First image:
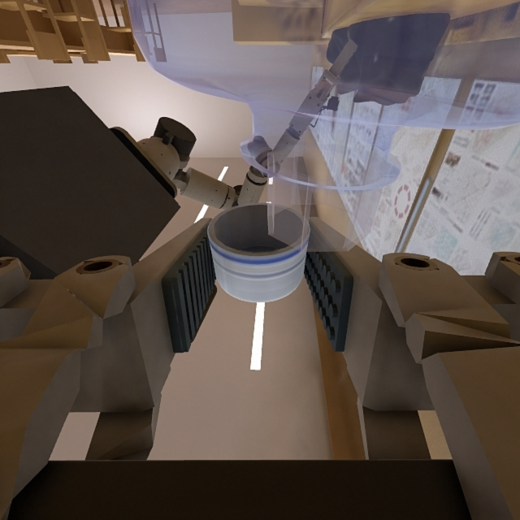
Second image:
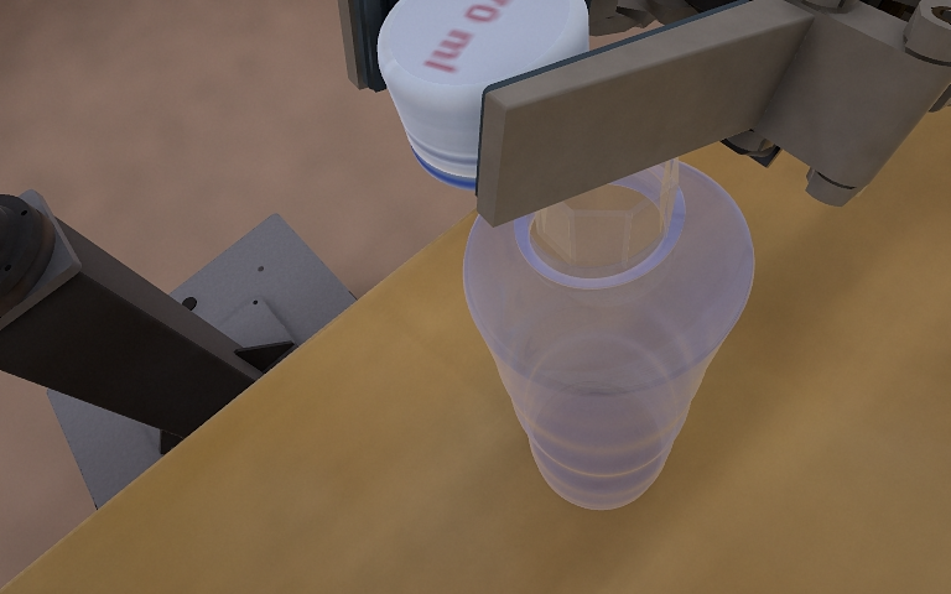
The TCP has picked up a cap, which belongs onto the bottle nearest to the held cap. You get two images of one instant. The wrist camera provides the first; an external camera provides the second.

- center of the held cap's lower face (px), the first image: (258,225)
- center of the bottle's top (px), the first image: (315,223)
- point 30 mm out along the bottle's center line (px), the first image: (305,297)
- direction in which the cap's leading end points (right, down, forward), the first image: [-0.02, -0.78, -0.63]
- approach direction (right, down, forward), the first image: [-0.02, -0.78, -0.62]
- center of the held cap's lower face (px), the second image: (498,119)
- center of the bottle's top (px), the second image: (604,158)
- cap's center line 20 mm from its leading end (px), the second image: (477,23)
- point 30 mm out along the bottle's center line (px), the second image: (608,10)
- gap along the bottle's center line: 6.9 mm
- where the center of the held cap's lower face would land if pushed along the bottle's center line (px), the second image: (503,145)
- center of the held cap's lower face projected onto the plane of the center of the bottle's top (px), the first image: (258,206)
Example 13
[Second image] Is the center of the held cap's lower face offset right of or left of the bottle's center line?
left
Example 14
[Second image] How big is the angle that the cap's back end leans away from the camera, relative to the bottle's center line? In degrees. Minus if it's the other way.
-1
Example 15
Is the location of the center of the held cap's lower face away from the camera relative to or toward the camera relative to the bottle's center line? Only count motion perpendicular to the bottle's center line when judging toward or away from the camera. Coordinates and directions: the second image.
away
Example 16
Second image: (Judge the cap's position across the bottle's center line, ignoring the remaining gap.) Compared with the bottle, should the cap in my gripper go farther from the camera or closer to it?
It should go closer to the camera.
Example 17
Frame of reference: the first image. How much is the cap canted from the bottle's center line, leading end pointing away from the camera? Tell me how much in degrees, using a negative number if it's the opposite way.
-1
